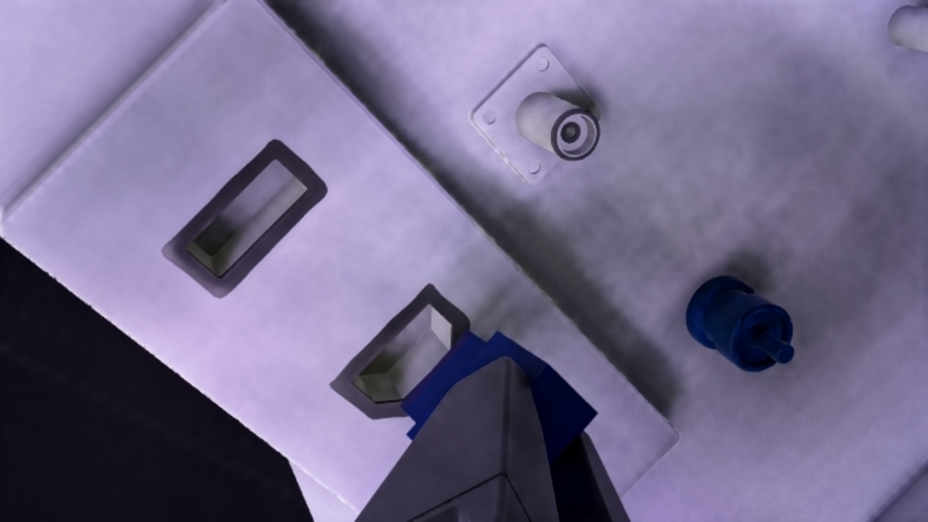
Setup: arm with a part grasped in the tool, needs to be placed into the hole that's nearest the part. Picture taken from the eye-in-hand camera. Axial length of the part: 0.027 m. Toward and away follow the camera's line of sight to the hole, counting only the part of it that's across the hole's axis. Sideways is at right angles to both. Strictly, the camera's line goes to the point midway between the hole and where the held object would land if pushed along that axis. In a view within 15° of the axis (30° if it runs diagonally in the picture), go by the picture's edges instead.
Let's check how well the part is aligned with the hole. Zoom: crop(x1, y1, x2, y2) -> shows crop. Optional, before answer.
crop(340, 242, 620, 522)
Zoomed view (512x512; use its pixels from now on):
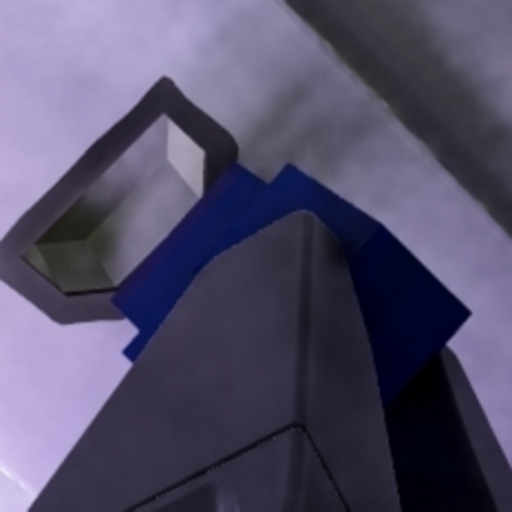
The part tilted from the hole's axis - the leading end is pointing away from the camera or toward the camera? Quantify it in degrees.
Away, 1°
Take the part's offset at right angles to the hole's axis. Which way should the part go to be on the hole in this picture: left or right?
left
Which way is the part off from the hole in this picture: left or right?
right
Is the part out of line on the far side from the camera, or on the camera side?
On the far side from the camera, 3.0 mm.
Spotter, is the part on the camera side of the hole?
No
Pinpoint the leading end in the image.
[200, 256]
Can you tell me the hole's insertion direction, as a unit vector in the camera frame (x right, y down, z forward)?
[-0.33, -0.32, 0.89]
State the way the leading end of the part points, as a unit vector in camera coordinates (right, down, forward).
[-0.41, -0.23, 0.88]
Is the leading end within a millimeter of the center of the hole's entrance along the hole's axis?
No
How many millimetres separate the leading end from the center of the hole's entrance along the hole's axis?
8.5 mm
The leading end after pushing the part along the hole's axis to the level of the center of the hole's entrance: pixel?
[171, 218]
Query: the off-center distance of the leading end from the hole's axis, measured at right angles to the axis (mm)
4.3 mm
